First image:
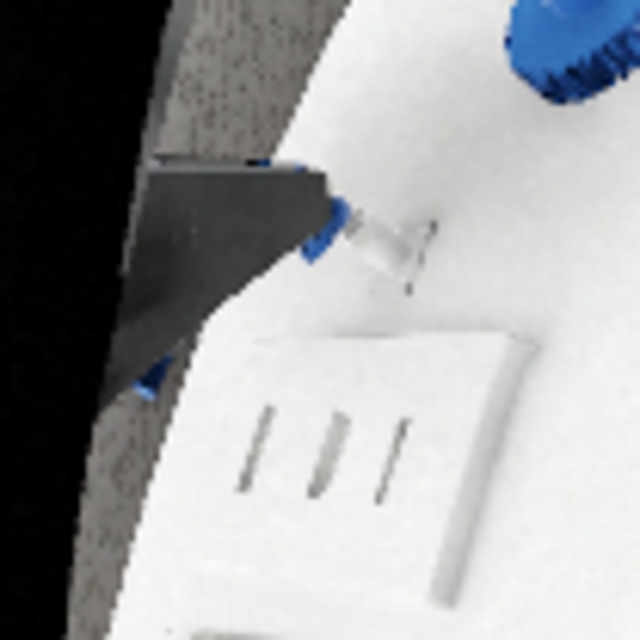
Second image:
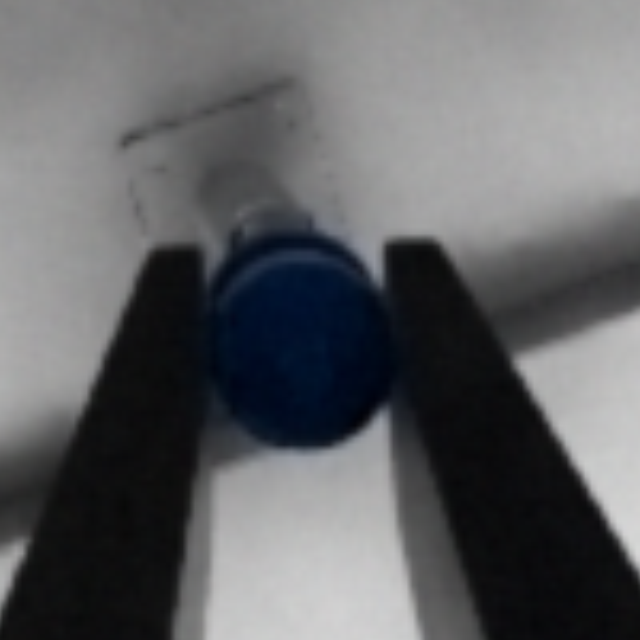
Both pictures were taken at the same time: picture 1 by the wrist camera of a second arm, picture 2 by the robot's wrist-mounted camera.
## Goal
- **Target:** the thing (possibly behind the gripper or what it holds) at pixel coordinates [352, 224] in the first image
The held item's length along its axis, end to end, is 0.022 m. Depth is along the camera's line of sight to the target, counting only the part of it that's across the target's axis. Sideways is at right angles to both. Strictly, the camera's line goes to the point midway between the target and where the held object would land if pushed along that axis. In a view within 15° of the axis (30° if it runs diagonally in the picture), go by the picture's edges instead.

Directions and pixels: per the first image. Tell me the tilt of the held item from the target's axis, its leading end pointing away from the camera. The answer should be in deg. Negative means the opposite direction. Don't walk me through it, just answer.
-9
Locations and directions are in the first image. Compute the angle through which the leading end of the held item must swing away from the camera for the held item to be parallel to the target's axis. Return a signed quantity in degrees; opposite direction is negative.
9
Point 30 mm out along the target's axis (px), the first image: [254, 151]
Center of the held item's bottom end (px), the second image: [291, 318]
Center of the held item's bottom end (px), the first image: [329, 235]
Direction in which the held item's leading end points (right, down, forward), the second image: [-0.02, 0.06, 1.00]
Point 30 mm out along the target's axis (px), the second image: [370, 378]
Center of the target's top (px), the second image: [273, 249]
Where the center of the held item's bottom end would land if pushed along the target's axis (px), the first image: [342, 244]
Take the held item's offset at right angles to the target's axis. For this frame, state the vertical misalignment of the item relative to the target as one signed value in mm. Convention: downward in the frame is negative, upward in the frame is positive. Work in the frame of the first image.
-4.5 mm
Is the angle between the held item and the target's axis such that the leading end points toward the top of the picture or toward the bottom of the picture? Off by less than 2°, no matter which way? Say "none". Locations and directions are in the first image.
Down
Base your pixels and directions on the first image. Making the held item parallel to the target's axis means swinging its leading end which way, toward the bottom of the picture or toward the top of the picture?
Up
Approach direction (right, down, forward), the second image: [-0.18, -0.09, 0.98]
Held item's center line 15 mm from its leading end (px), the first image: [283, 188]
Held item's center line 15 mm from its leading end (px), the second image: [304, 356]
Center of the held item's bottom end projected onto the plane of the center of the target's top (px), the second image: [280, 302]
